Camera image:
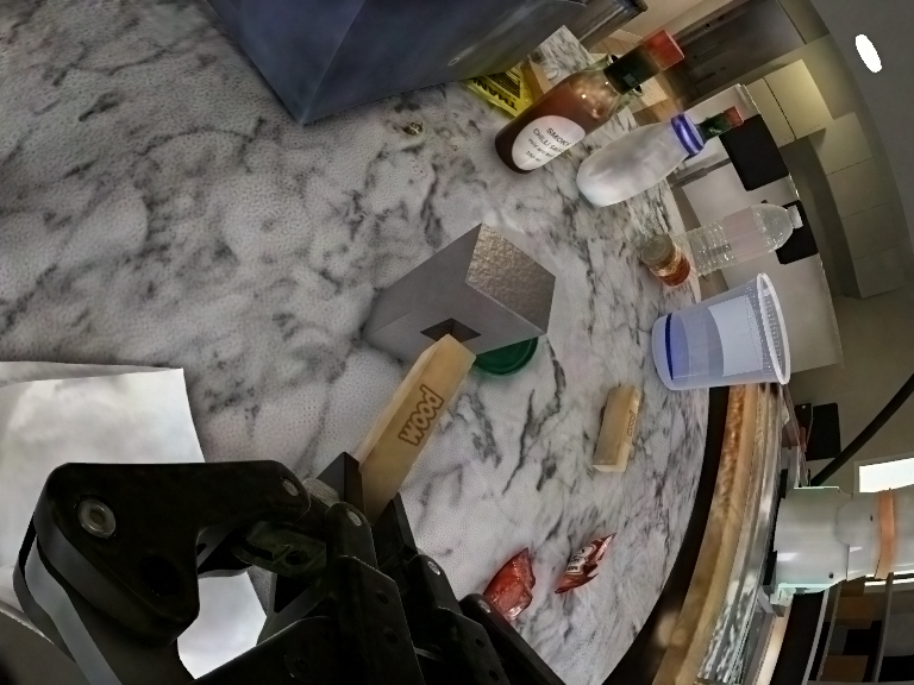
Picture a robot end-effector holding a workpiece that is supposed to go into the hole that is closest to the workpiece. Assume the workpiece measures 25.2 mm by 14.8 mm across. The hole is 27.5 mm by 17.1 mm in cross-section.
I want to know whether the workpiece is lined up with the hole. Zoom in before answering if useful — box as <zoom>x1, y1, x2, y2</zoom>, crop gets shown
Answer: <zoom>270, 230, 640, 600</zoom>
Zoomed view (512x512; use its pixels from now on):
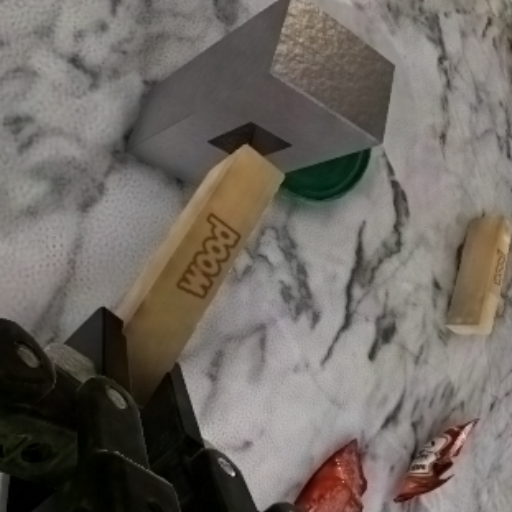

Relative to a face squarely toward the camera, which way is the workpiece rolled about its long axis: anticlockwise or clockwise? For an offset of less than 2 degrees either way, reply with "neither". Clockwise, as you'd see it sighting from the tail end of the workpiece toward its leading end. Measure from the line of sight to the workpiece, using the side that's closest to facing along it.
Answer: clockwise

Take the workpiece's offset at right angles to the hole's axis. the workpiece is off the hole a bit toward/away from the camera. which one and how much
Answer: toward, 15 mm

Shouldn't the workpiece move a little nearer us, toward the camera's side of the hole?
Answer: No

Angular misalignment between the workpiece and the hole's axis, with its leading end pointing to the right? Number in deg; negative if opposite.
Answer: +14

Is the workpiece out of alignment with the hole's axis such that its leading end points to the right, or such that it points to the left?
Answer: right

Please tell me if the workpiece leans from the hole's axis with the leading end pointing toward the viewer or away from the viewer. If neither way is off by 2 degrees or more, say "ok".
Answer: away

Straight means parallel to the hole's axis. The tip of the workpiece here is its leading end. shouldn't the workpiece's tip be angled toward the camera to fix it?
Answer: yes

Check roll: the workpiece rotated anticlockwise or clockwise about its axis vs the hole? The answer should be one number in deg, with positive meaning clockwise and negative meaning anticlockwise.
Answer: -9

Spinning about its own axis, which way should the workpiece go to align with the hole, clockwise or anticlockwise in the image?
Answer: It should go clockwise.

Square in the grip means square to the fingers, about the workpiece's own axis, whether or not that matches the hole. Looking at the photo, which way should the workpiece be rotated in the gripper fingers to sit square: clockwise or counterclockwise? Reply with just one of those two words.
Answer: clockwise

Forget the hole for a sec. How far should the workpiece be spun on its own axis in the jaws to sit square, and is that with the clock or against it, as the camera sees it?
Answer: 10 degrees with the clock

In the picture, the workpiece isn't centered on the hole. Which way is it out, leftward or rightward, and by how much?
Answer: Rightward, 2 mm
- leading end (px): [246, 171]
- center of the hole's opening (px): [248, 143]
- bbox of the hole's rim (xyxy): [206, 121, 293, 162]
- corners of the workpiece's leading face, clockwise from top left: [210, 169], [246, 142], [286, 174], [246, 197]
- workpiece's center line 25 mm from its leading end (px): [204, 238]
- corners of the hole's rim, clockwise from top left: [206, 141], [251, 121], [293, 145], [245, 162]
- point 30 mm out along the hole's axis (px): [223, 227]
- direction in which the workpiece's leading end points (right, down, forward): [0.45, -0.72, 0.53]
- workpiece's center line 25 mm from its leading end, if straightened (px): [224, 250]
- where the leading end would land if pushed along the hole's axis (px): [259, 125]
